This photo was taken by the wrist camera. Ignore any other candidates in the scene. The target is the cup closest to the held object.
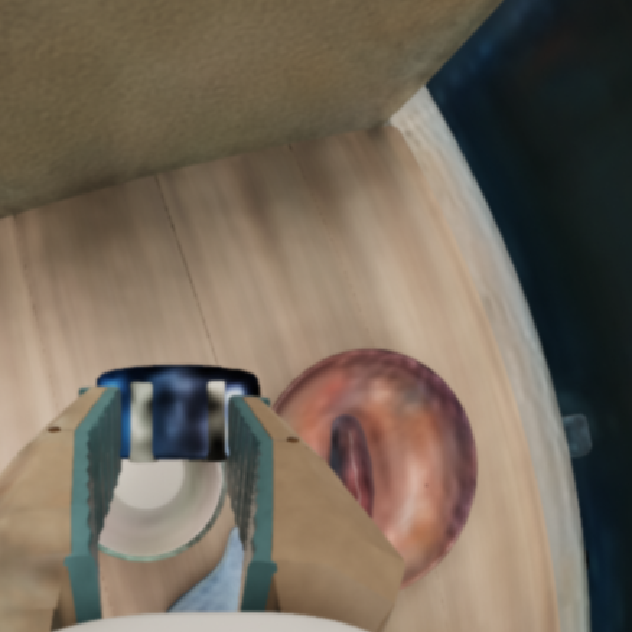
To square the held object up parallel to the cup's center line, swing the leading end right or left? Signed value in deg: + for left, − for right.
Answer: 1
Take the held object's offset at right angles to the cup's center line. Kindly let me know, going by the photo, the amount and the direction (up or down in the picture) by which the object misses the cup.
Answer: Up, 27 mm
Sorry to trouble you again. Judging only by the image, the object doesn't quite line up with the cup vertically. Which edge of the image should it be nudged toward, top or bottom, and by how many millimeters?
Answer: Bottom, 27 mm
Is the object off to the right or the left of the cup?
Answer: It's off to the right.
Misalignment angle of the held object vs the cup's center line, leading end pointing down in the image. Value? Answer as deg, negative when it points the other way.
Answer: 1
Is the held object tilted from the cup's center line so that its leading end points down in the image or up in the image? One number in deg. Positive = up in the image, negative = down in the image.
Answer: -1
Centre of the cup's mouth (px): (142, 479)
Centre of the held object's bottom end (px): (172, 434)
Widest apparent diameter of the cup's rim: 160 px
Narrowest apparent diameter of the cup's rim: 156 px
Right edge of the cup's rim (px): (223, 477)
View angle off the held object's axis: 3°
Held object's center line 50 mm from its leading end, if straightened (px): (175, 430)
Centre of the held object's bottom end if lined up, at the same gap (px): (142, 479)
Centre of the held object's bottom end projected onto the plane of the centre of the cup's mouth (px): (171, 434)
